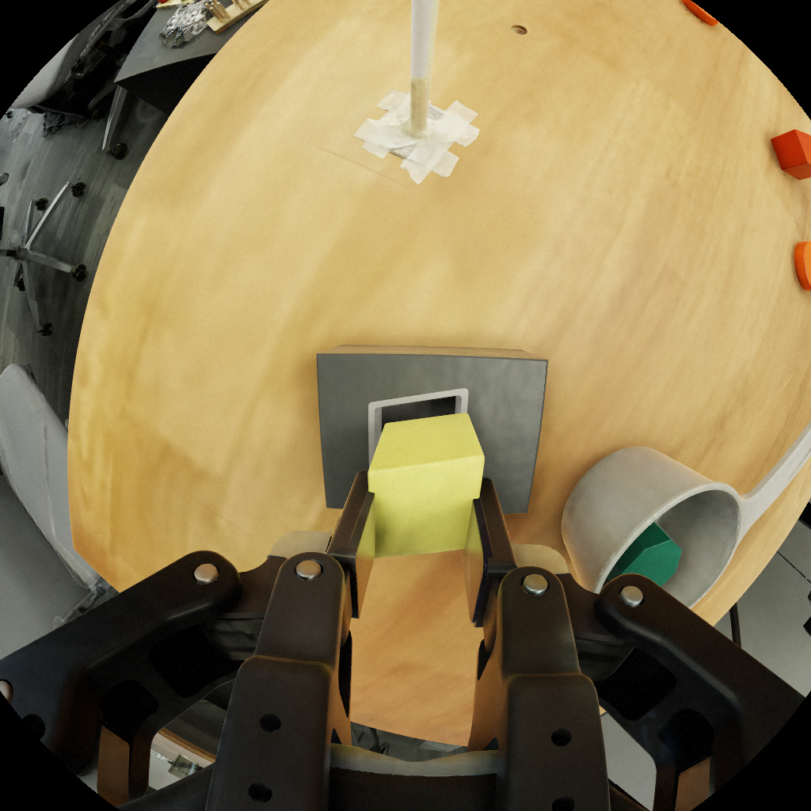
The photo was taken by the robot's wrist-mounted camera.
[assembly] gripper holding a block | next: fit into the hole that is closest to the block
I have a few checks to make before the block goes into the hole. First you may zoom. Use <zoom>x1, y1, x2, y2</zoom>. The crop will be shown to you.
<zoom>280, 310, 470, 500</zoom>
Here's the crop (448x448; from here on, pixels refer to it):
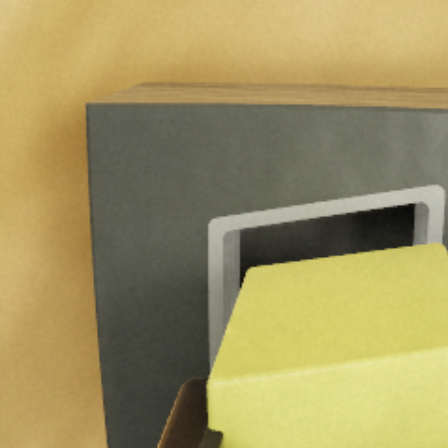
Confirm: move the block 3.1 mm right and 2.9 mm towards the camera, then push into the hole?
Not yet. That move goes the wrong way. Tilt the block's tail end 3 deg towards the camera, pivoting on its leading end. Move the block 3.1 mm left and 2.9 mm towards the camera. Then guide it straight in.
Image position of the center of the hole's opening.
(322, 314)
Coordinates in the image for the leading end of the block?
(342, 343)
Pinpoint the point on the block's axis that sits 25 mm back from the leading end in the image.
(341, 436)
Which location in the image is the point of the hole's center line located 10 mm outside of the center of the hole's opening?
(320, 341)
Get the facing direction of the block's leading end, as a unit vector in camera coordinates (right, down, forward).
[0.06, -0.30, 0.95]
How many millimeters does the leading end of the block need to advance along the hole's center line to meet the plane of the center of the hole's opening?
3.9 mm
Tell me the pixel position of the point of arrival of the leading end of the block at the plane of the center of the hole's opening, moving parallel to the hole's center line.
(342, 333)
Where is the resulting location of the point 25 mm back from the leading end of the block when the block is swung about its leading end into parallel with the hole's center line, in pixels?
(342, 427)
